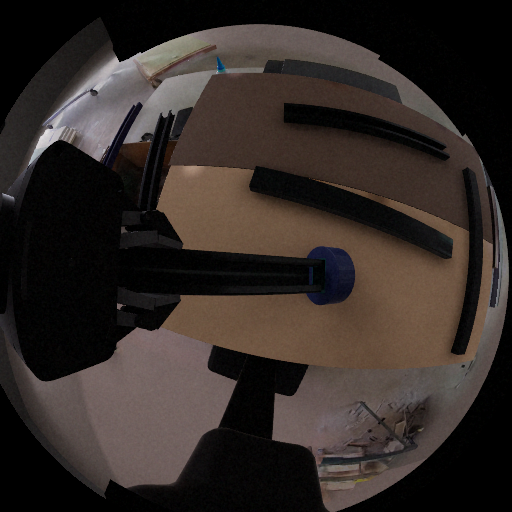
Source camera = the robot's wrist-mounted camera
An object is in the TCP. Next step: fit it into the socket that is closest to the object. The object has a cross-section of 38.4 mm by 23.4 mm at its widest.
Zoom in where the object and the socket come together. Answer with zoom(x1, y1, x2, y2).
zoom(200, 140, 370, 310)
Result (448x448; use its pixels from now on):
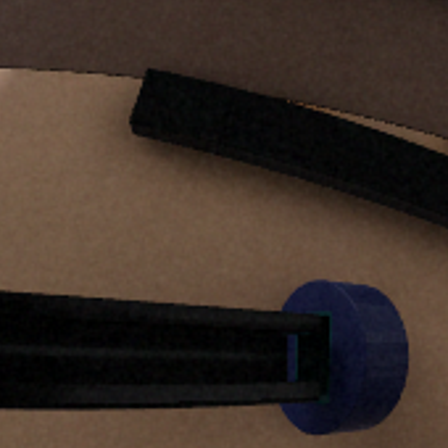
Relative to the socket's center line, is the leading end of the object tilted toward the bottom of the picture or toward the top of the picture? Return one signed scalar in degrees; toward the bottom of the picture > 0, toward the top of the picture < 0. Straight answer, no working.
0
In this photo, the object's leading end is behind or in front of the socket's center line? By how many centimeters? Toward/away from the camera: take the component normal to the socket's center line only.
In front, 0.76 cm
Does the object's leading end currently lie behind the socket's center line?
No
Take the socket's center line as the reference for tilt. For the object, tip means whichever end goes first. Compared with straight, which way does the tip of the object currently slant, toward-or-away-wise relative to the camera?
Away from the camera
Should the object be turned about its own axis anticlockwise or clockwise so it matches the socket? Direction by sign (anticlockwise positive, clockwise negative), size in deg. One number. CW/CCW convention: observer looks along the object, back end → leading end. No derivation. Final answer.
-2
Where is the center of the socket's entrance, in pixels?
(312, 357)
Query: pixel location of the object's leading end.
(302, 358)
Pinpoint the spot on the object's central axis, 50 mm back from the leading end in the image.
(209, 357)
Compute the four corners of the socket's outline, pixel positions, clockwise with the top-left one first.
(298, 317), (329, 314), (327, 401), (295, 396)
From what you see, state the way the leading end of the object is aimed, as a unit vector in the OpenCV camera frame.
[0.91, 0.06, 0.42]
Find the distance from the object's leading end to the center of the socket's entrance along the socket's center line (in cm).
1.19 cm
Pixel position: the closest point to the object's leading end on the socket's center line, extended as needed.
(292, 357)
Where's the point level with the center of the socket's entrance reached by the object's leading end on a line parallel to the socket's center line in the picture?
(322, 358)
